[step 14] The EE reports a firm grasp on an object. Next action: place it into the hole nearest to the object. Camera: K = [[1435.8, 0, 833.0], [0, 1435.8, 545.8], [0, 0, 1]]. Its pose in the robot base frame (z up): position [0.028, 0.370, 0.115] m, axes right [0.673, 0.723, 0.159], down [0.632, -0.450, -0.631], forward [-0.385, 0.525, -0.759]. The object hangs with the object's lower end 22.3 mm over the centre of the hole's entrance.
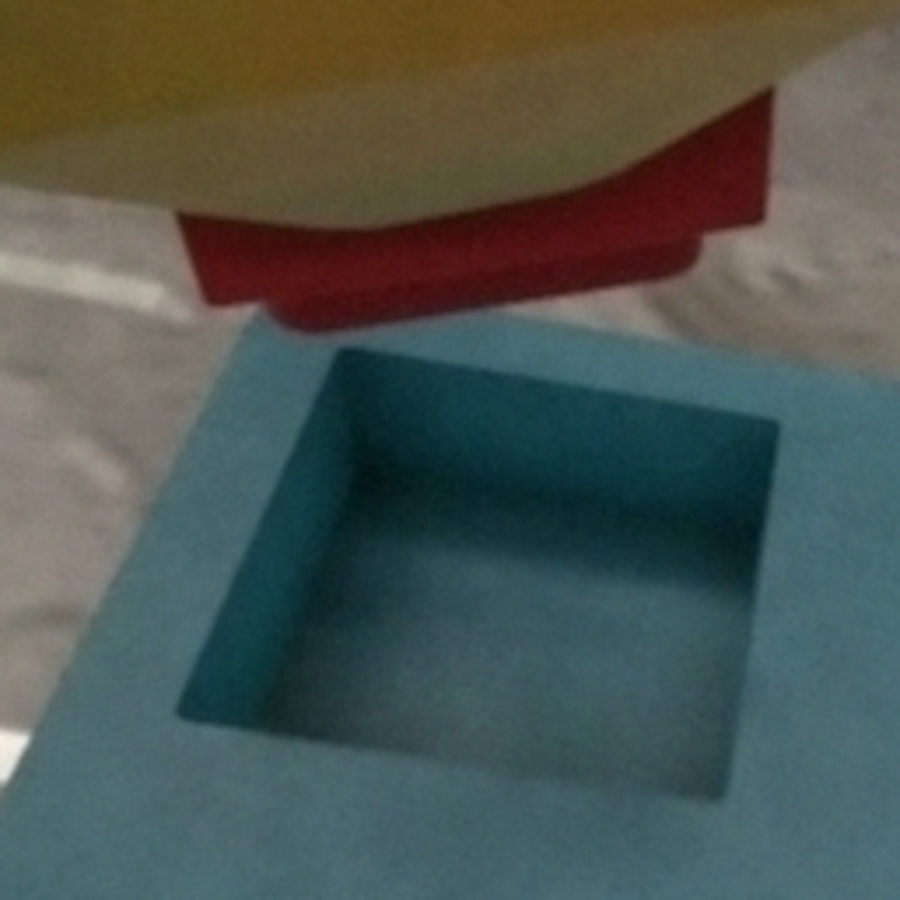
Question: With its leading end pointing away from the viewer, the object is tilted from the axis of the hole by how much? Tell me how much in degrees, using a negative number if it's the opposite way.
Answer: 1
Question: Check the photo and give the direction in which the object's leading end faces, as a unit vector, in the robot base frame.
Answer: [0.03, 0.06, -1.00]
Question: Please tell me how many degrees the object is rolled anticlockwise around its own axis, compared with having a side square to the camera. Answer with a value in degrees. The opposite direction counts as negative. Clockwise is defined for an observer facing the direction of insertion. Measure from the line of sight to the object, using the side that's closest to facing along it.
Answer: 6
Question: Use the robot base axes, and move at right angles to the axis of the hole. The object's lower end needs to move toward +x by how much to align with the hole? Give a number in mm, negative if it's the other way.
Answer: 13
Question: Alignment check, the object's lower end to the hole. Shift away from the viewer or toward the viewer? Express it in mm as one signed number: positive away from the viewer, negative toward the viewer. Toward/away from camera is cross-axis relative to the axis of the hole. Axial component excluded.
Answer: -14
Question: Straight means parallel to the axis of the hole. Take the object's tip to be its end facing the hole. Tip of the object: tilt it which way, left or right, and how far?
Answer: 4° to the left
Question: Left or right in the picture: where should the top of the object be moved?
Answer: Right
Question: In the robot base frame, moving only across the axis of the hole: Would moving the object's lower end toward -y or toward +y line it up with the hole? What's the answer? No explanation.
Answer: -y
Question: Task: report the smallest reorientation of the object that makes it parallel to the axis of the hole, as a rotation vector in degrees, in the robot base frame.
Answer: [-4, 2, 0]
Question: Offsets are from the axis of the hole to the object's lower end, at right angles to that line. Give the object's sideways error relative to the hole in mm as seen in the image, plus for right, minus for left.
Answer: -3 mm
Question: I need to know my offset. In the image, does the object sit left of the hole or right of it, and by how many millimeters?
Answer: Left of it, 3 mm
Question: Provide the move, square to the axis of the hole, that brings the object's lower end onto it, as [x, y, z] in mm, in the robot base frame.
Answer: [12.8, -5.2, 0.0]
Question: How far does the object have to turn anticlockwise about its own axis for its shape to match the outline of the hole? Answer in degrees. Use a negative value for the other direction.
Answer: -24
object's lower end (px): (462, 176)
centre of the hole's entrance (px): (513, 551)
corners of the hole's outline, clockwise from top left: (339, 343), (782, 419), (727, 804), (169, 719)
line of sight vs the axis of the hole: 39°
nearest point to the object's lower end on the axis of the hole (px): (510, 317)
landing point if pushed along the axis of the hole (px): (472, 415)
